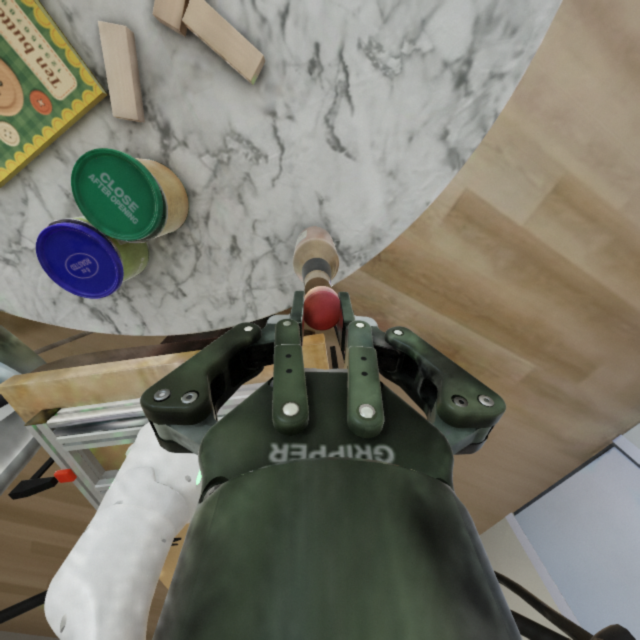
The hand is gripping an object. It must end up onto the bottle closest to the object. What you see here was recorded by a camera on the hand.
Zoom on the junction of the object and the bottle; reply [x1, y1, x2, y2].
[270, 250, 370, 350]
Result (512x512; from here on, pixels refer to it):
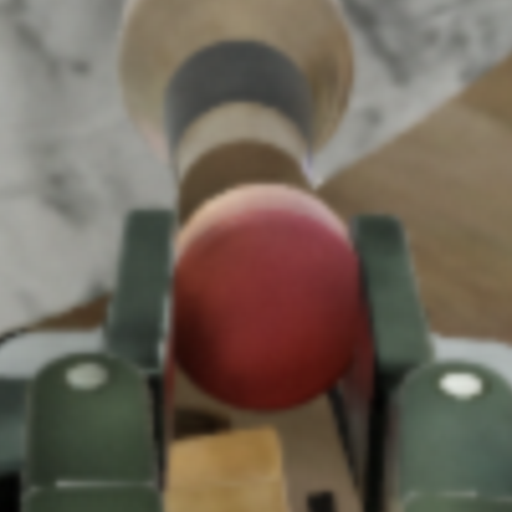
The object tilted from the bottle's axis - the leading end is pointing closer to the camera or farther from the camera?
farther
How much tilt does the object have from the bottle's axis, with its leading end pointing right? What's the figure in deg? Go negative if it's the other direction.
-1.4
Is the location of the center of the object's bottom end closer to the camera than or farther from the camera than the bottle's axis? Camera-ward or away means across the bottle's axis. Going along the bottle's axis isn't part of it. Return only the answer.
closer
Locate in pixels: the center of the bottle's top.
(245, 205)
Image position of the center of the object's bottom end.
(262, 278)
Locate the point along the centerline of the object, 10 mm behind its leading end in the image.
(266, 297)
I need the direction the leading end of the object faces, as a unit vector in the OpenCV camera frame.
[-0.04, -0.30, 0.95]
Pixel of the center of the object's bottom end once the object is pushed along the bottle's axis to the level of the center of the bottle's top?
(254, 189)
